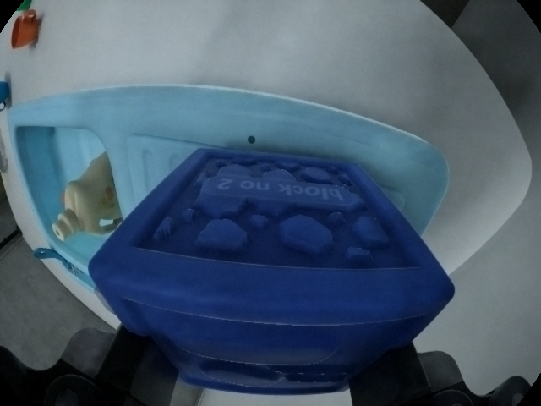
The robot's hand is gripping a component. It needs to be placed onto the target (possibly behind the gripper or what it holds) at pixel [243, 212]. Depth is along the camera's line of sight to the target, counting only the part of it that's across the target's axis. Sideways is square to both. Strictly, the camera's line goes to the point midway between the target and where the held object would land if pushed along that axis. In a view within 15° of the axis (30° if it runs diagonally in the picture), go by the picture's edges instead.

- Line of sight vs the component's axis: 35°
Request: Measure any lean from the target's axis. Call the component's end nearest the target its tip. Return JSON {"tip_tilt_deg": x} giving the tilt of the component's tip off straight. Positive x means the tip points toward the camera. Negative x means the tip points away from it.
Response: {"tip_tilt_deg": -4}
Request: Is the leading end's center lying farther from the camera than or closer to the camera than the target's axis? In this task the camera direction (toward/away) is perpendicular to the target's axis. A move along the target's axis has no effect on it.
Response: Closer
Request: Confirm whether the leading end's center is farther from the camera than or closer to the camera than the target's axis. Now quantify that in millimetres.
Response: 7.2 mm closer
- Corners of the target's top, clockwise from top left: [124, 133], [410, 194], [360, 282], [138, 222]
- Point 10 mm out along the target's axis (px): [236, 226]
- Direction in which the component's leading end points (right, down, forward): [0.02, -0.49, 0.87]
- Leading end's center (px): [271, 222]
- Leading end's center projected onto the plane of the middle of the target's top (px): [275, 210]
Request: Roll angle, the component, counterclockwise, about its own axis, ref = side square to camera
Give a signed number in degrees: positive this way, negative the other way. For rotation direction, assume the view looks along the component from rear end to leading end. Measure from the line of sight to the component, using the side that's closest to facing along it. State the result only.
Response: -4
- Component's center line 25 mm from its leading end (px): [270, 273]
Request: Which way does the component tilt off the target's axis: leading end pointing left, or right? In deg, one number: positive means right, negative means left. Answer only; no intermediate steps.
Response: -9
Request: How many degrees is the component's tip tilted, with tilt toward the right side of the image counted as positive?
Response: -9°
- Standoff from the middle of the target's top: 8.3 mm
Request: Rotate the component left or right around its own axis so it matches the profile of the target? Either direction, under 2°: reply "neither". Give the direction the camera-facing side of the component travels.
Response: Right
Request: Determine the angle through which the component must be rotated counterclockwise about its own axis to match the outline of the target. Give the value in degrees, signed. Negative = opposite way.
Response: -4
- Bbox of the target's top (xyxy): [124, 133, 410, 282]
